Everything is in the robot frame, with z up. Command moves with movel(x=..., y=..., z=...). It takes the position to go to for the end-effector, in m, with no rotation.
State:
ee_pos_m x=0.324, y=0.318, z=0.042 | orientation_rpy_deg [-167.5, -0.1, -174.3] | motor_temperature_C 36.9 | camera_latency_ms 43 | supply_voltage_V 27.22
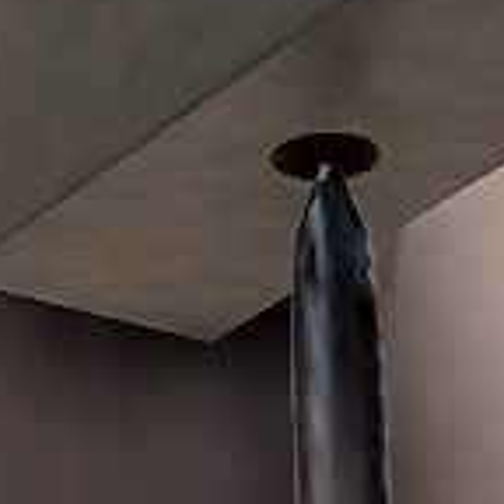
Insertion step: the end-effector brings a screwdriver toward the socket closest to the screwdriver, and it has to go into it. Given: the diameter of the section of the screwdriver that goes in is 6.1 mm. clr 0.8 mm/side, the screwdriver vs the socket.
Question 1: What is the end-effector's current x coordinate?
0.324 m
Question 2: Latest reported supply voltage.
27.22 V
